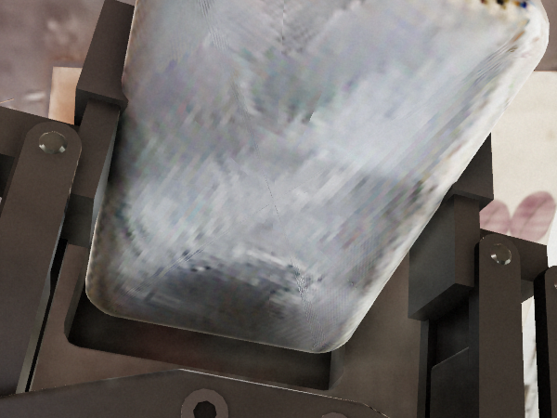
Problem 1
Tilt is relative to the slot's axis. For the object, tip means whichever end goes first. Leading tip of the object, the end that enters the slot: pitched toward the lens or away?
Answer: Toward the lens
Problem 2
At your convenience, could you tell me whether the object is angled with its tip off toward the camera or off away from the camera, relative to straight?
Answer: Toward
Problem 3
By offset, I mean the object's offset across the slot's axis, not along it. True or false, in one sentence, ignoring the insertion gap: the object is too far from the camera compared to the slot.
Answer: True, it is too far from the camera.
